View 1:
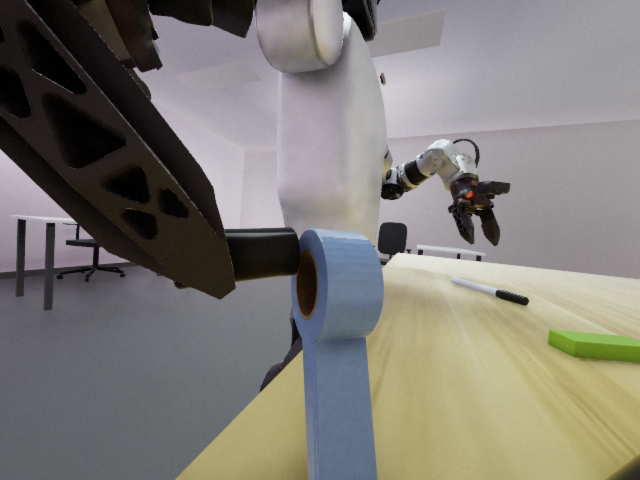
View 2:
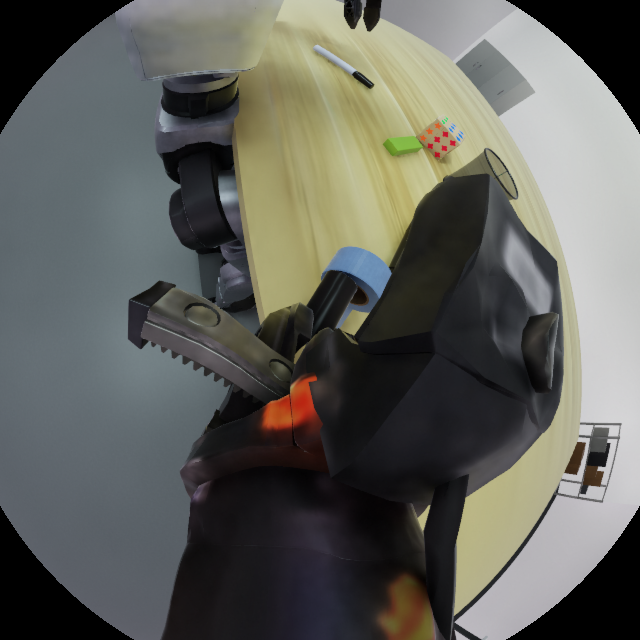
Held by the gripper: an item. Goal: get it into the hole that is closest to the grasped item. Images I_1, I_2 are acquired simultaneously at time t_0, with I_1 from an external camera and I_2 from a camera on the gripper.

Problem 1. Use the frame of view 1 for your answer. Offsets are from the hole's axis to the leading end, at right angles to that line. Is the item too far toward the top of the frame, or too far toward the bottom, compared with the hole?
Too far toward the top
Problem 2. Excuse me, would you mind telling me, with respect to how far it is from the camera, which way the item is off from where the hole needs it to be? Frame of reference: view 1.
Too far from the camera
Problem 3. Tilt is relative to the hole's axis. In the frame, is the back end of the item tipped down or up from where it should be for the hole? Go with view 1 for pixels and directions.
down
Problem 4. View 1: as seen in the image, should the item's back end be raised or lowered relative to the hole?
it should be raised.
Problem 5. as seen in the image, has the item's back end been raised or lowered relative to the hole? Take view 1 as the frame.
it's been lowered.
